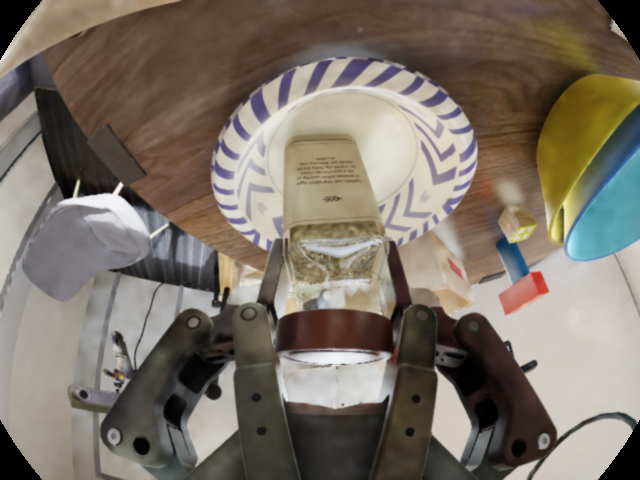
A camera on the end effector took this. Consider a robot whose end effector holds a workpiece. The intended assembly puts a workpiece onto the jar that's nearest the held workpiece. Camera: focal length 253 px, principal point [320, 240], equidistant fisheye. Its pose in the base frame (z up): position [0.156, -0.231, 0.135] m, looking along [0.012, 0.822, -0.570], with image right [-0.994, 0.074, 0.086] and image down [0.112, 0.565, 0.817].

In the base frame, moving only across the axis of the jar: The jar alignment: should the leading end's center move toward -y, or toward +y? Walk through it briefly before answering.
Move to the right ≈ 3.4 mm, along [-1.00, -0.03, 0.00]
Move further from the camera ≈ 6.2 mm, along [-0.03, 1.00, 0.00]
y: 3.4 × -0.03 + 6.2 × 1.0 = 6.1 mm
Answer: +y
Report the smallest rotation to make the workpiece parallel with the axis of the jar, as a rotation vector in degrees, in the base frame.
[-1, -7, 0]
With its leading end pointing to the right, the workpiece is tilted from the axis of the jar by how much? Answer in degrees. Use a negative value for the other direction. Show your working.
Leading end at [334, 326]
10 mm back along its center line: [333, 352]
If it were straight, that would be at [337, 352]
The difference has a component of 3.4 px to the left
At about 2.78 px/mm, that's 3.4 / 2.78 = 1.2 mm
Its tail end leans asin(1.2 / 10) = 7° that way, so its leading end points to the right
Answer: +7
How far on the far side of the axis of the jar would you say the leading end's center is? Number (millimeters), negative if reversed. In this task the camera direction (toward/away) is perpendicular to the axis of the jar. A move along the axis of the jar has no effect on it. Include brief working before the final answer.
Leading end at [334, 326], jar at [342, 321]
Gap along the axis ≈ 3.7 mm
Pushed straight on, it lands at [333, 317]
Its miss has a component of 4.4 px nearer to the camera
Scale that way ≈ 0.71 px/mm
Offset = 4.4 / 0.71 = 6.2 mm
Answer: -6.2
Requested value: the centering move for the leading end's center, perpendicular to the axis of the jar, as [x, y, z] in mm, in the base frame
[-3.6, 6.1, 0.0]
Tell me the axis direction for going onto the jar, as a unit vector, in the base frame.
[0.00, 0.00, -1.00]
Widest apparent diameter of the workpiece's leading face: 115 px
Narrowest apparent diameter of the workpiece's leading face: 31 px
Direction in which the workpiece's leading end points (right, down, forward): [0.04, -0.82, 0.57]
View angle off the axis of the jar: 74 degrees
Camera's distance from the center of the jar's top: 10.3 cm
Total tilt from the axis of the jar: 7 degrees
